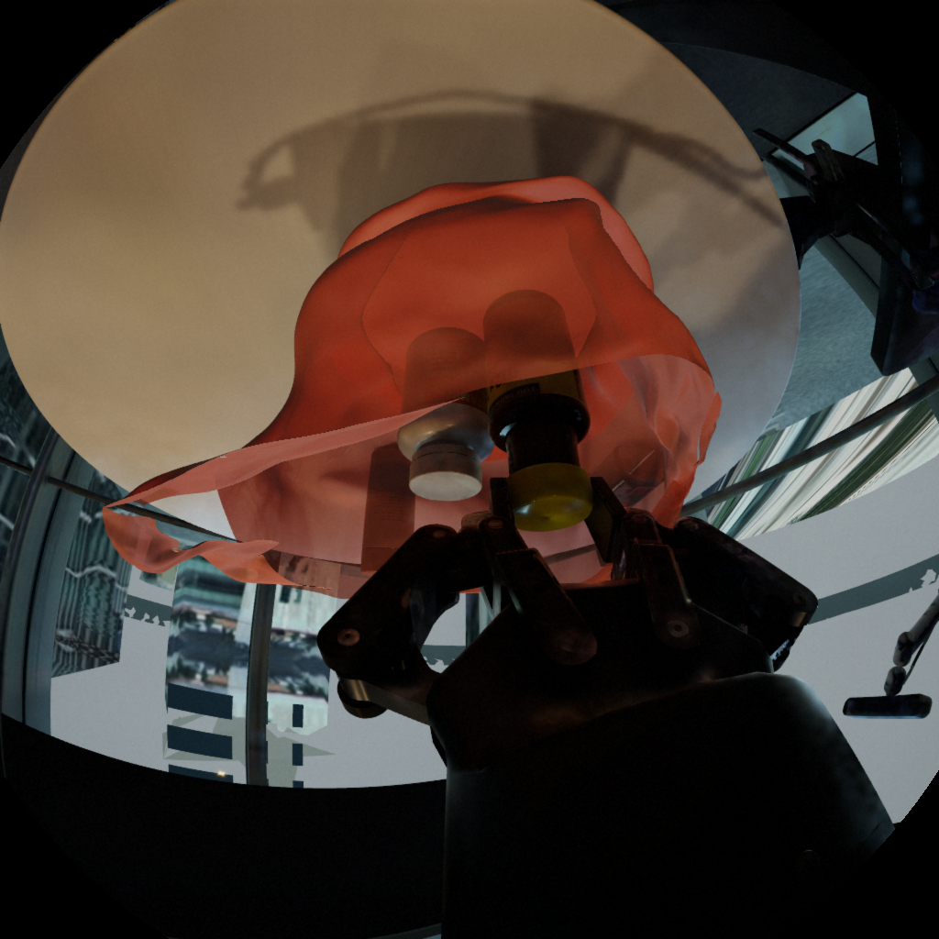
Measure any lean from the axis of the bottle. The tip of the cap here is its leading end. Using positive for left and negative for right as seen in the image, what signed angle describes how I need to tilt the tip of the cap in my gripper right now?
-2°
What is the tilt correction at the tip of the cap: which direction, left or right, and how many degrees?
Right, 2°
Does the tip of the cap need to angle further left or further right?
Further right
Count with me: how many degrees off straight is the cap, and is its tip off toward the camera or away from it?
4 degrees, away from the camera.
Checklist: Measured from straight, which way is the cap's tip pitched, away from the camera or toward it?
The tip is pitched 4° away from the camera.
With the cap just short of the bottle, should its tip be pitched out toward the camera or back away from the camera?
Out toward the camera
